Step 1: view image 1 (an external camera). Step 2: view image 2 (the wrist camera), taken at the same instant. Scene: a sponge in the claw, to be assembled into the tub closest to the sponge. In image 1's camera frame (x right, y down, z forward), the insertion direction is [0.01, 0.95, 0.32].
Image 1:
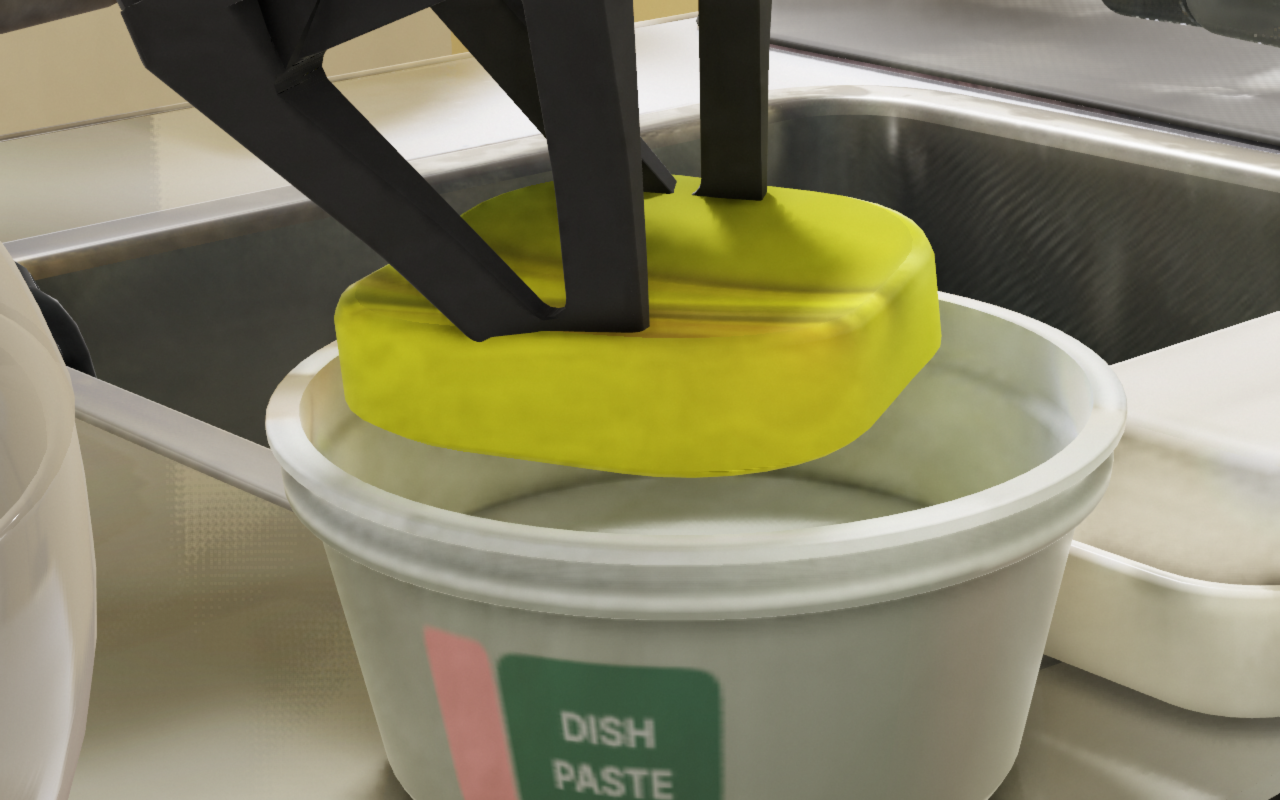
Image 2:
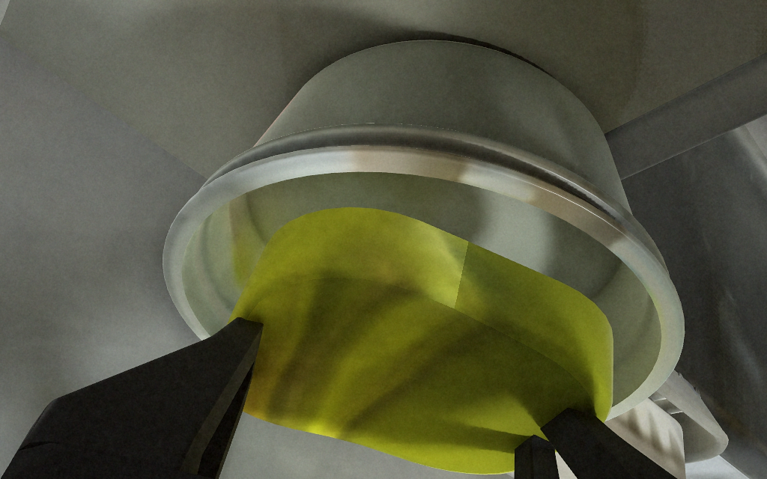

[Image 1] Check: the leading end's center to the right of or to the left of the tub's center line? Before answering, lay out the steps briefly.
Leading end at [655, 378], tub at [696, 392]
Gap along the axis ≈ 2.4 mm
Pushed straight in, it lands at [655, 392]
Its miss has a component of 40.8 px left
Scale that way ≈ 6.62 px/mm
Offset = 40.8 / 6.62 = 6.2 mm
So: Left
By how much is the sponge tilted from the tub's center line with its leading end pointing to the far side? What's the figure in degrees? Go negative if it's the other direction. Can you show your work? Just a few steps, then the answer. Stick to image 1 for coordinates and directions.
If it were straight, the sponge would be seen about 72° from end-on
It's seen about 71° from end-on
Its rear end leans 72 - 71 = 1° to the near side, so its leading end points to the far side
So: 1
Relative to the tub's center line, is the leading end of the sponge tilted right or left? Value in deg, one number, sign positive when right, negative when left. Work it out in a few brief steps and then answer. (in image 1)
Leading end at [655, 378]
20 mm back along its center line: [651, 250]
If it were straight, that would be at [654, 249]
The difference has a component of 2.7 px left
At about 6.74 px/mm, that's 2.7 / 6.74 = 0.4 mm
Its rear end leans asin(0.4 / 20) = 1° that way, so its leading end points right
So: 1
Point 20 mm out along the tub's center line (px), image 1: [696, 264]
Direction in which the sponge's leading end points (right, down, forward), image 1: [0.03, 0.94, 0.33]
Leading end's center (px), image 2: [410, 329]
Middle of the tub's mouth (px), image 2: [412, 333]
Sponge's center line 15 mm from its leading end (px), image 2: [401, 383]
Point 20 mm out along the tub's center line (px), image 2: [401, 405]
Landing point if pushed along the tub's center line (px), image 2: [411, 321]
